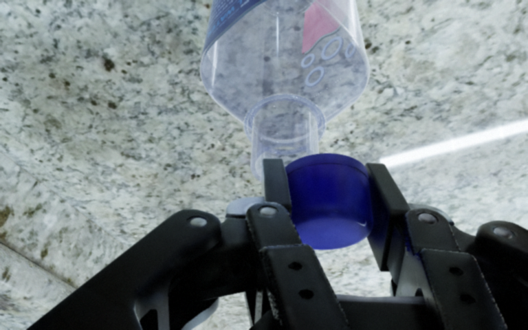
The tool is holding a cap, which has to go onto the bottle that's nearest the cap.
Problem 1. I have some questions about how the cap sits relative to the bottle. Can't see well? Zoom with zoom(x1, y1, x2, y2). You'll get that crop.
zoom(210, 60, 430, 280)
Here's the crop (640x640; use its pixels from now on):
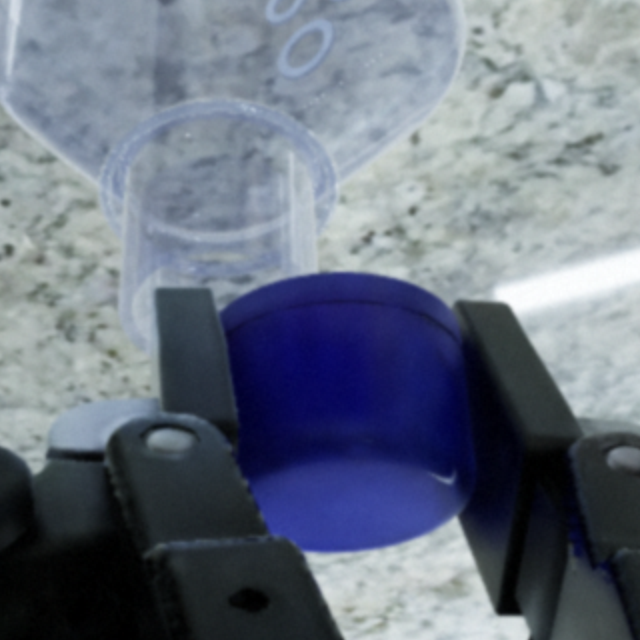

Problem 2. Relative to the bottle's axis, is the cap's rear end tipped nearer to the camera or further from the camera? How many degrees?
8° further

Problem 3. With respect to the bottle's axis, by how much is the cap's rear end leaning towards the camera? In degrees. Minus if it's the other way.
-8
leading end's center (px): (329, 343)
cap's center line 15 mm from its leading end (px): (338, 453)

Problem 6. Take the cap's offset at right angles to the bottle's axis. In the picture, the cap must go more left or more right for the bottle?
More left

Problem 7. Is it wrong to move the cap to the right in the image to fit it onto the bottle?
Yes
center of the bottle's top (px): (219, 311)
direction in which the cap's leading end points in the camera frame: [0.00, -0.84, 0.55]
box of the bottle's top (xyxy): [118, 242, 320, 374]
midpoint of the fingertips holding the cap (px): (319, 361)
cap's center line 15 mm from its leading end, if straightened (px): (336, 444)
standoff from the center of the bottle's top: 0.48 cm

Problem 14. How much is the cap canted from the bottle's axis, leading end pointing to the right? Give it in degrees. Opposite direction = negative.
-1
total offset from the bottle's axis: 1.34 cm
